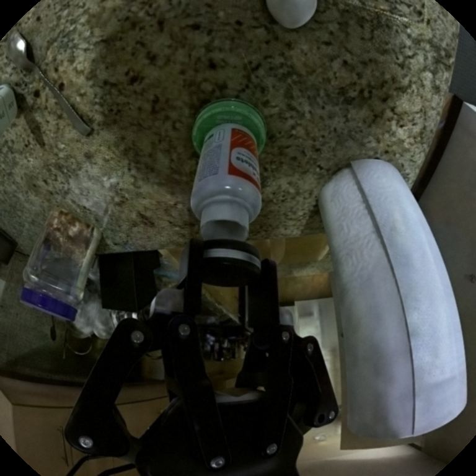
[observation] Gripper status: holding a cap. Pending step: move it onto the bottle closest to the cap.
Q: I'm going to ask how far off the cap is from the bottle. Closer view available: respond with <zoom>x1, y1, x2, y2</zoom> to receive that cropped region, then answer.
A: <zoom>160, 170, 280, 290</zoom>
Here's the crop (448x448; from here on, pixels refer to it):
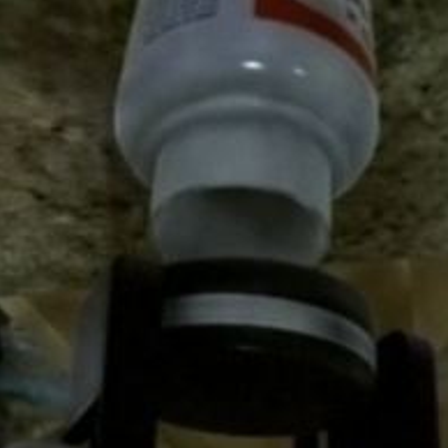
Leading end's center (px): x=247, y=316
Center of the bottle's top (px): x=238, y=238
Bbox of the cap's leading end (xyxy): [120, 254, 375, 362]
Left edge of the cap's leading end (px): x=120, y=306
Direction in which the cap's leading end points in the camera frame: [0.04, -0.87, 0.48]
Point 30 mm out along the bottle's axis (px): x=230, y=401
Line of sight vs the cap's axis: 66 degrees
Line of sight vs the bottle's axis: 57 degrees
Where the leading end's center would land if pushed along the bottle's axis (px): x=251, y=225
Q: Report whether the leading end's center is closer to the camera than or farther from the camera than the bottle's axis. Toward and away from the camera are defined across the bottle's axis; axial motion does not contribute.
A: Closer
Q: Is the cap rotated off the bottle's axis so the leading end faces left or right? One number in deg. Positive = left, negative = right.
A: -1
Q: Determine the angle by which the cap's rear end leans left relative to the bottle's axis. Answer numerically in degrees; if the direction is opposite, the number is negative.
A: +1
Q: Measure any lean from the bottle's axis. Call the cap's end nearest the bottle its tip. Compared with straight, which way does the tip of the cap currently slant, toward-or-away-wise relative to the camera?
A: Toward the camera
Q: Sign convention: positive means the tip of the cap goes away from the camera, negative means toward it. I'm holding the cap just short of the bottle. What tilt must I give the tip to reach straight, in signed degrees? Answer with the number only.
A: 4
